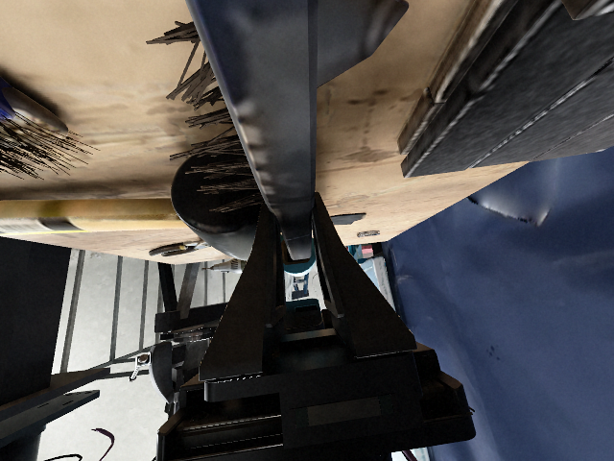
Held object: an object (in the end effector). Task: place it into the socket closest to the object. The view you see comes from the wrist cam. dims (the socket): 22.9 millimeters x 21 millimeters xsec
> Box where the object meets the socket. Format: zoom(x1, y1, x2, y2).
zoom(250, 190, 350, 290)
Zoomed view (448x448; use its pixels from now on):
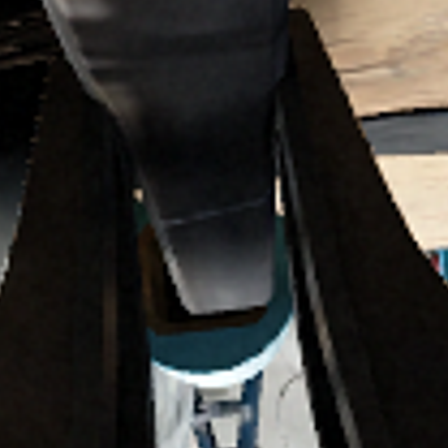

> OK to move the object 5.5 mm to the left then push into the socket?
Not yet. Tilt the object's rear end 6 degrees toward the bottom of the picture, pivoting on its leading end. Then make that move, and push it straight in.

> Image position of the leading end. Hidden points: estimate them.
(224, 271)

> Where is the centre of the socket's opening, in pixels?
(201, 272)

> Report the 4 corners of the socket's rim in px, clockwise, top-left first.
(146, 232), (246, 221), (257, 314), (154, 325)

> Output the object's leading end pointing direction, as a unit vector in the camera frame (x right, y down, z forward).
[0.02, 0.35, 0.94]

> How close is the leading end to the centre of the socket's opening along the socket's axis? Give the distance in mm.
Can't tell exactly when looking along the axis: probably 0 to 19 mm. A look from the side would settle it.

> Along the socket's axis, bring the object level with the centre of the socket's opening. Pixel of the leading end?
(225, 275)
